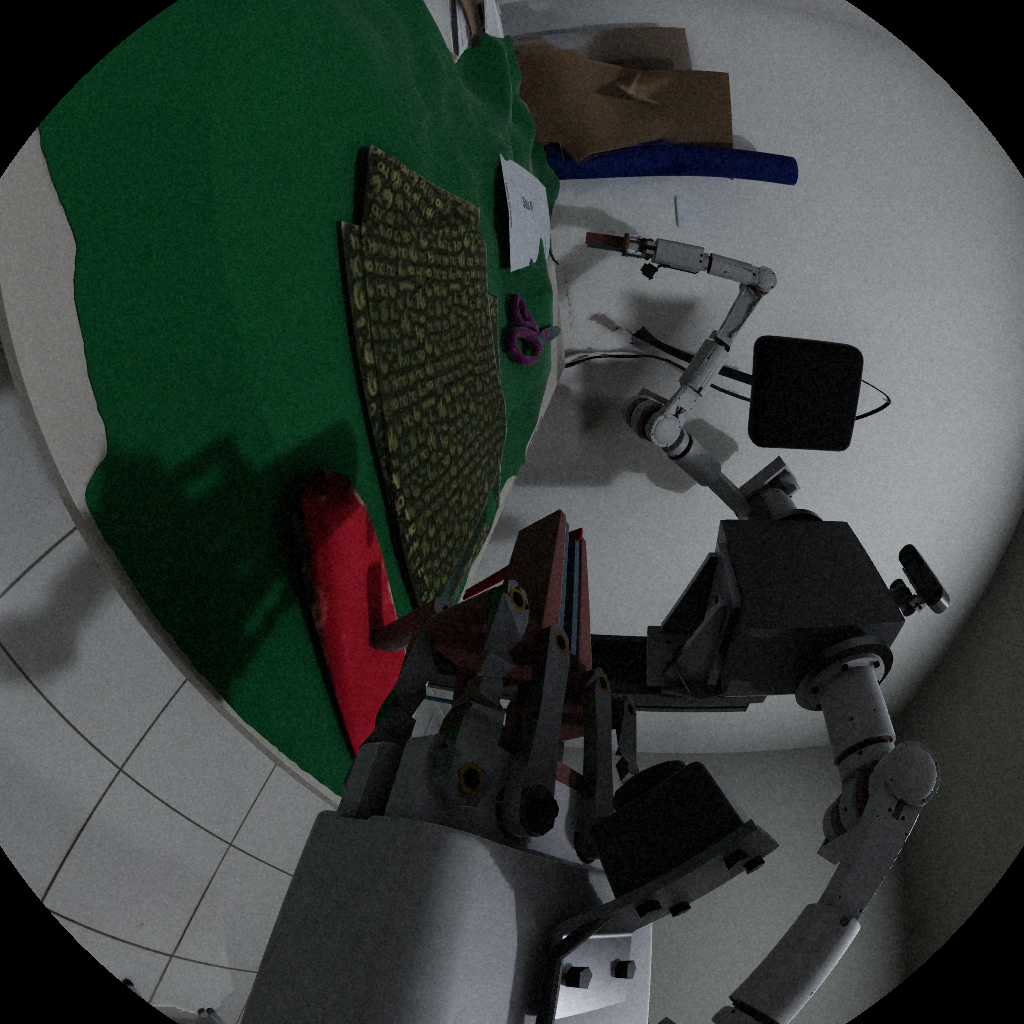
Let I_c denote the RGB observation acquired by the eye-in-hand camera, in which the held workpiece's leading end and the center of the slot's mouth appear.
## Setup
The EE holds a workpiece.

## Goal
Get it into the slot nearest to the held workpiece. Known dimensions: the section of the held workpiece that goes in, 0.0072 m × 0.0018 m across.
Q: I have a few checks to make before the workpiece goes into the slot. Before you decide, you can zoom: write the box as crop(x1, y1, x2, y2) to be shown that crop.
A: crop(420, 530, 530, 640)
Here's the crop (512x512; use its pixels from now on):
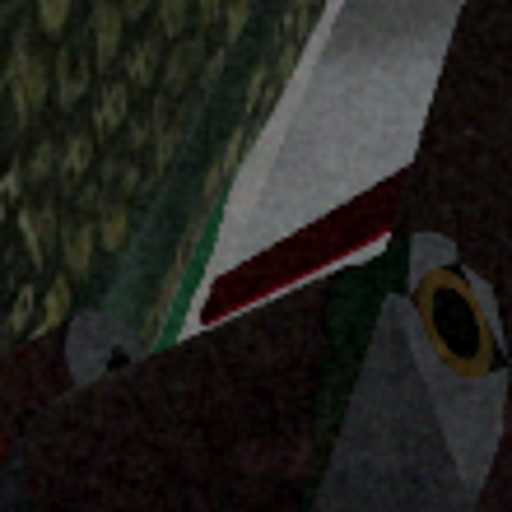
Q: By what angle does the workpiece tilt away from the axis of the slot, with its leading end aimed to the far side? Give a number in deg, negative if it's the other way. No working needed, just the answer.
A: 0
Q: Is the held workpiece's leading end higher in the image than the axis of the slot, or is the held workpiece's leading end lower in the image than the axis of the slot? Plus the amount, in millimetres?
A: 1.7 mm higher
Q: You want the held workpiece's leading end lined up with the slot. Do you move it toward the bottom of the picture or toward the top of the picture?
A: Down
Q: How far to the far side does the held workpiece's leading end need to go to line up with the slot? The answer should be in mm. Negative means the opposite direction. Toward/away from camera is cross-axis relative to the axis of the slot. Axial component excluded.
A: 4.0
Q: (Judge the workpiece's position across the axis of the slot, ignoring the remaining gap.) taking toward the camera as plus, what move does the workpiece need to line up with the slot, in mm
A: -4.0 mm
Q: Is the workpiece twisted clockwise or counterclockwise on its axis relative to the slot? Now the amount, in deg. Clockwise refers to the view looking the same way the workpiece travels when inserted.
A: Can't tell exactly from this view: probably between 12° clockwise and 16° counterclockwise. A closer look or another angle would help.
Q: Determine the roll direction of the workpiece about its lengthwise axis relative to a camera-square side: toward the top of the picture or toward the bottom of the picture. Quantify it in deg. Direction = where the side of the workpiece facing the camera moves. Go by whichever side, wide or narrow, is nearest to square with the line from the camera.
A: Unclear from this view: somewhere between 14° down and 41° down. A closer look or another angle would help.
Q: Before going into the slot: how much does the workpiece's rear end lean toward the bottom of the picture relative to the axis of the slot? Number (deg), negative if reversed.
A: 0
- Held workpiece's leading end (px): (205, 305)
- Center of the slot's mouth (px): (115, 373)
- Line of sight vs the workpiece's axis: 58°
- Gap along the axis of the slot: 16.1 mm
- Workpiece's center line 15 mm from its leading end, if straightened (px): (323, 240)
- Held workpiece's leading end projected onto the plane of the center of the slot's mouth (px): (88, 369)
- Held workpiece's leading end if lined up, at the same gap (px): (232, 310)
